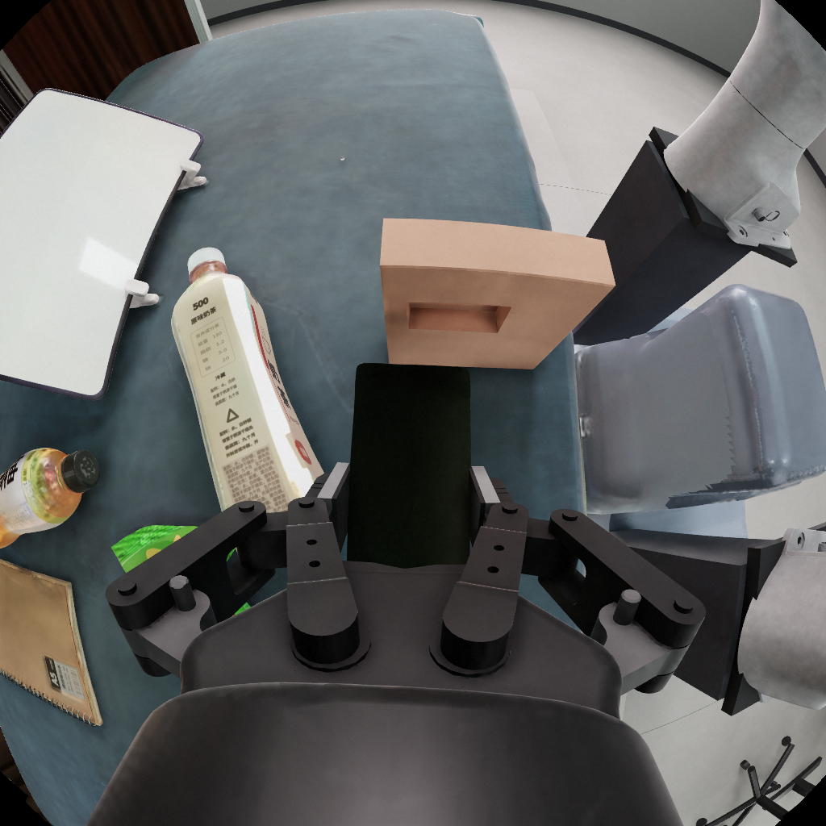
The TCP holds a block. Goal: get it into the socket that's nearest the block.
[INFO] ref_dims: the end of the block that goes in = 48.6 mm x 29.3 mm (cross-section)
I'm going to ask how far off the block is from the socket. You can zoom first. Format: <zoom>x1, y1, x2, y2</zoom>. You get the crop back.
<zoom>130, 190, 600, 660</zoom>
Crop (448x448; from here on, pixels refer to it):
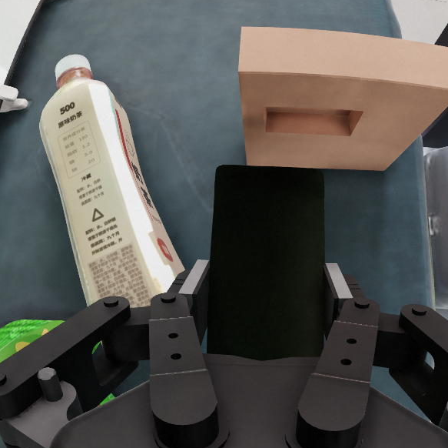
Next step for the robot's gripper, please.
Swing the block's tail end 2° farther from the camera, pivoting on its leading end. Turn it 3° counterclockwise, as seen from its tail end. Shift the block 21 mm right and 8 mm farther from the camera. Then slide it straight in.
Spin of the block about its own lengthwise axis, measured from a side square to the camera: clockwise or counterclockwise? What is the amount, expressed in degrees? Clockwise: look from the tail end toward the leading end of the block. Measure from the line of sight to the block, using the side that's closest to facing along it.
clockwise, 4°
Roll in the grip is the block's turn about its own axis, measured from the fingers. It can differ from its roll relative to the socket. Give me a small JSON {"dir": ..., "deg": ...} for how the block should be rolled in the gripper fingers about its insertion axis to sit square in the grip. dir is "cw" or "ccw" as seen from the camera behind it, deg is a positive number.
{"dir": "ccw", "deg": 5}
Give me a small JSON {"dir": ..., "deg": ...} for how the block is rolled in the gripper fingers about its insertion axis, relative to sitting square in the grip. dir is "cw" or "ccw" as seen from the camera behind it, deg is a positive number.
{"dir": "cw", "deg": 5}
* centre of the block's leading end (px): (268, 176)
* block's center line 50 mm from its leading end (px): (265, 282)
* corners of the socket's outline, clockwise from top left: (262, 105), (364, 111), (350, 136), (262, 132)
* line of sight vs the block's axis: 70°
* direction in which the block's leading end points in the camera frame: [0.03, -0.97, 0.25]
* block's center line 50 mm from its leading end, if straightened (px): (266, 282)
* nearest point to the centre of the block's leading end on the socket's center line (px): (311, 181)
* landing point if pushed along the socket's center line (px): (269, 115)
